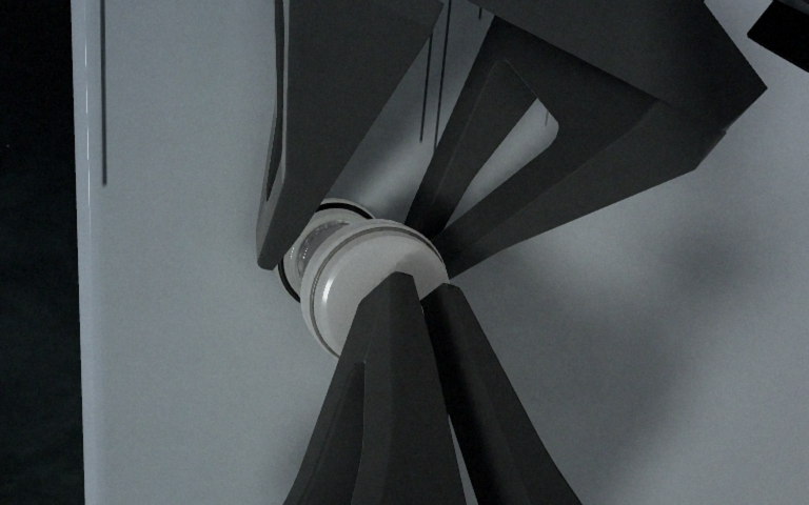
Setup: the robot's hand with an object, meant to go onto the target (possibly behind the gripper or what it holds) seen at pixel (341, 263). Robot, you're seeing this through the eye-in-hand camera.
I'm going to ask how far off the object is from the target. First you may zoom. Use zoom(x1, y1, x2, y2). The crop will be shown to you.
zoom(240, 180, 510, 450)
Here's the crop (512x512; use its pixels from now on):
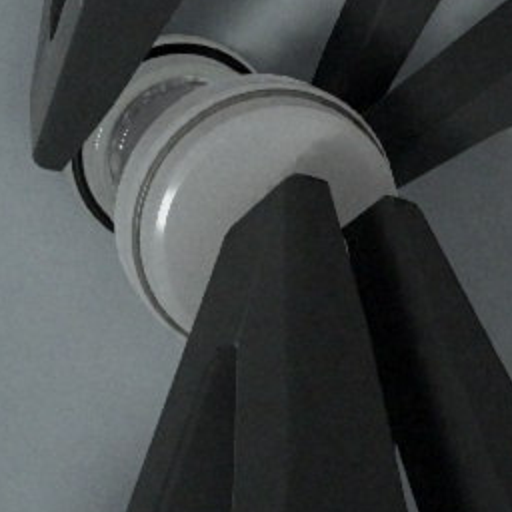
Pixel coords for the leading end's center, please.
(250, 209)
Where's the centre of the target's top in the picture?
(192, 158)
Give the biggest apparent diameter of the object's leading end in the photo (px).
278 px
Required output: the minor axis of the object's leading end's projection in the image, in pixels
251 px
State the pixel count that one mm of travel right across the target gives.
7.6
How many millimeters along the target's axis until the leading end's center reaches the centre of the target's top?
25.9 mm
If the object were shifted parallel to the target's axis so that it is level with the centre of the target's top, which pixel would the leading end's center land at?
(181, 149)
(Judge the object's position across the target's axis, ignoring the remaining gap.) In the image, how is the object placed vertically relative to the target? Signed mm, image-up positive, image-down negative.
+1.3 mm
